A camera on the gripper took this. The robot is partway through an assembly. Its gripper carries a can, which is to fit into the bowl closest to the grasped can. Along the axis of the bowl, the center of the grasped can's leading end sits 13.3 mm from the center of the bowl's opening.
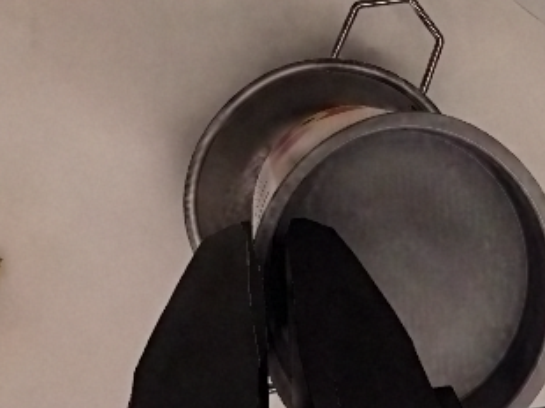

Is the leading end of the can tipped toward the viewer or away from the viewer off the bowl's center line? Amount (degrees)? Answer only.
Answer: away, 10°

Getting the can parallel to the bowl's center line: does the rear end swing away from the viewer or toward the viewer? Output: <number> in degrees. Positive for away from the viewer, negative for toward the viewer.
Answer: 10

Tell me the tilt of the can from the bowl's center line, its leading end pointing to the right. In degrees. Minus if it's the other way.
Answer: -6

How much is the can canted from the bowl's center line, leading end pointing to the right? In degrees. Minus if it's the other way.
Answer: -6

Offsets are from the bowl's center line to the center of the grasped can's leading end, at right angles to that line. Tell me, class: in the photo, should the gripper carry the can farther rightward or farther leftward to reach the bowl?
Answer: It should carry it farther leftward.

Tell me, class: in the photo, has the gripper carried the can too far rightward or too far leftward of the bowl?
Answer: It has carried it too far rightward.

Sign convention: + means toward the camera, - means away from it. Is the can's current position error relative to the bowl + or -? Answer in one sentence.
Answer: The error is +.

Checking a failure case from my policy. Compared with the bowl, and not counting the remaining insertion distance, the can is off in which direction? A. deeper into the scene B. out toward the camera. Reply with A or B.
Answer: B

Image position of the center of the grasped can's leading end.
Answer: (352, 207)

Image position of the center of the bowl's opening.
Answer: (328, 200)

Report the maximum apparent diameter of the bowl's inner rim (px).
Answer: 263 px

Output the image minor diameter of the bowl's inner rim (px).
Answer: 249 px

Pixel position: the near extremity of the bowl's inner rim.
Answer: (286, 76)

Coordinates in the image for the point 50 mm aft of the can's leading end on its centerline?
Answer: (405, 269)

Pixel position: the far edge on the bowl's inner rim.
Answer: (369, 320)

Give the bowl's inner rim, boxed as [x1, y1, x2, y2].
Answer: [196, 72, 454, 328]

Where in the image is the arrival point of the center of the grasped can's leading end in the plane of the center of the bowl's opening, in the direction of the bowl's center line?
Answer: (345, 189)

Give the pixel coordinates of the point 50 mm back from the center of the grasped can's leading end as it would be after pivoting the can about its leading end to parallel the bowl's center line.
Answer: (395, 317)
